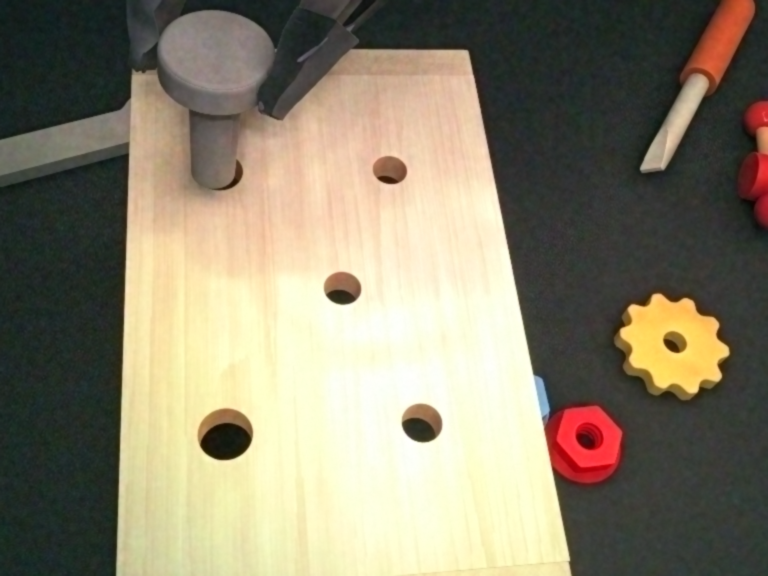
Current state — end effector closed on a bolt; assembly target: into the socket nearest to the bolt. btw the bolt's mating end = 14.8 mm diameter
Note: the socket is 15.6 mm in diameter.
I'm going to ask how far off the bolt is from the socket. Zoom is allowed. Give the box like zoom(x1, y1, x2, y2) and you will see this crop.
zoom(90, 20, 310, 240)
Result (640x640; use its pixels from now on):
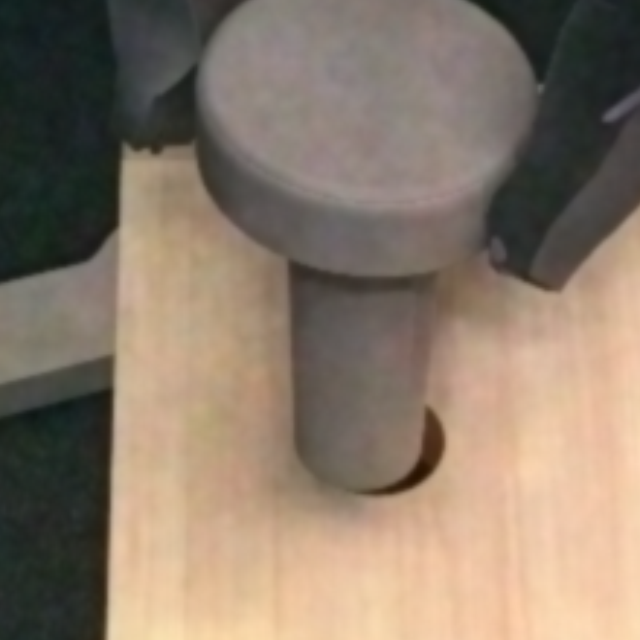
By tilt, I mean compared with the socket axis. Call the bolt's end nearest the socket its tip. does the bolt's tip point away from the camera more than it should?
no
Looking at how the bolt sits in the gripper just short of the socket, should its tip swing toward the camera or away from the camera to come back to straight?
Its tip should swing 4° away from the camera.
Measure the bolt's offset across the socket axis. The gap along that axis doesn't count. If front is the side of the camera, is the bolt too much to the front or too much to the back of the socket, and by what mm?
Too much to the front, 3.6 mm.
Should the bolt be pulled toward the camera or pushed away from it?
pushed
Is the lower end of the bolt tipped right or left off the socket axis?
Left
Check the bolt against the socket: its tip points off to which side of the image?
Left
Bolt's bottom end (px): (358, 444)
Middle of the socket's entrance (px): (377, 440)
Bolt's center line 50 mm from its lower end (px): (369, 117)
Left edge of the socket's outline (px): (309, 443)
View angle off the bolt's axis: 40°
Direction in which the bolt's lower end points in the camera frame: [-0.17, 0.55, 0.82]
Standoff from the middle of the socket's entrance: 4.4 mm
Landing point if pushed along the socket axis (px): (359, 466)
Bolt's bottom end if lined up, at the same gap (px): (376, 418)
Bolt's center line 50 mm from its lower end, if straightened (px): (337, 144)
